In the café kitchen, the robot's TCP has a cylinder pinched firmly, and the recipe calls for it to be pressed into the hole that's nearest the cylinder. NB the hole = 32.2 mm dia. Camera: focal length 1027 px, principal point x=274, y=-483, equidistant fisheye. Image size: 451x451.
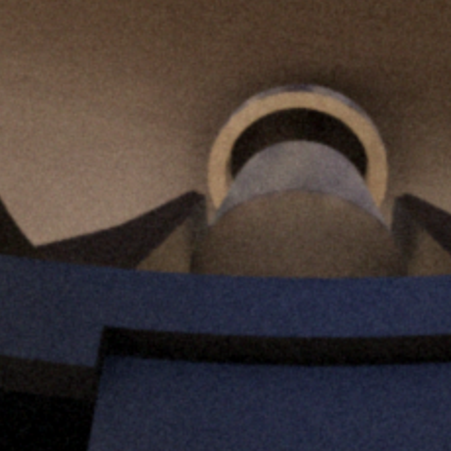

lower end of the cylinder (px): x=298, y=204
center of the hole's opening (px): x=297, y=174
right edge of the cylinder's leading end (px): x=367, y=202
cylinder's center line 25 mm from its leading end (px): x=298, y=221
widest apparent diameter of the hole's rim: 145 px
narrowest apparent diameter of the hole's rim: 131 px
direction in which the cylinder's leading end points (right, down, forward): [0.02, 0.50, 0.87]
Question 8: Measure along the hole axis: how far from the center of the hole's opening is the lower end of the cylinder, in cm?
Hard to tell when looking along the axis: about 1 to 3.5 cm. A look from the side would help.
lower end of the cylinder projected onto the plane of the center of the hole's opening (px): x=299, y=191
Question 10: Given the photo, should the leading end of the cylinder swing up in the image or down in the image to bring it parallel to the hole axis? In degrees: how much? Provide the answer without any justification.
5 degrees up
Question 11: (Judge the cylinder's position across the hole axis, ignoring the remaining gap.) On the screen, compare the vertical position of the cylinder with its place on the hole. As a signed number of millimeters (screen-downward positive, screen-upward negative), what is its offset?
+4 mm
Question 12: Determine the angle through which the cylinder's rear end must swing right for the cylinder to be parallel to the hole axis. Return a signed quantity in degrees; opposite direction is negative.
-1
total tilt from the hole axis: 5 degrees
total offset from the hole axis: 0.4 cm
